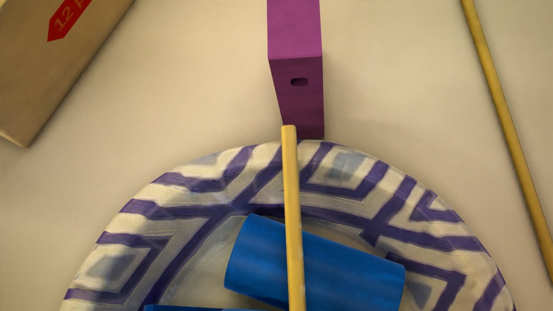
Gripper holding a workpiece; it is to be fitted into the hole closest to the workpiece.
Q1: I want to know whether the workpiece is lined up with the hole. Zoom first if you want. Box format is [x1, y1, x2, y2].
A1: [180, 0, 360, 180]
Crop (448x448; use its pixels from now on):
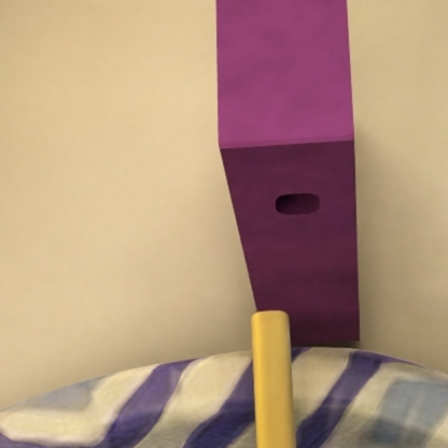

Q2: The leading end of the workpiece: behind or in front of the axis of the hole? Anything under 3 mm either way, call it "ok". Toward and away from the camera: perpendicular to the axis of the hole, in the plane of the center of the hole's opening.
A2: ok

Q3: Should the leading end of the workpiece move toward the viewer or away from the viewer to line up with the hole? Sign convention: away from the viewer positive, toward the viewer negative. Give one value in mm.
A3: -2.4

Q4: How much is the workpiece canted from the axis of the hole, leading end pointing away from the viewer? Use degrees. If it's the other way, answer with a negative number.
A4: 0.1

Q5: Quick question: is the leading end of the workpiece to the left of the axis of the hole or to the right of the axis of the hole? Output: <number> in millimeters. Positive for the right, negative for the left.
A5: -4.3

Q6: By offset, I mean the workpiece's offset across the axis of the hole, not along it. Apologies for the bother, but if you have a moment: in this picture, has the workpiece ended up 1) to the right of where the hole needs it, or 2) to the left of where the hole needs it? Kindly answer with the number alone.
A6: 2
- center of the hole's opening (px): [297, 204]
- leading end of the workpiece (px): [269, 317]
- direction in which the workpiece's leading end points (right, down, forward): [-0.04, -0.94, 0.33]

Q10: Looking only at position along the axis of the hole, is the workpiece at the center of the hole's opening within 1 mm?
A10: no
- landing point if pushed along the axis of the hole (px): [266, 213]
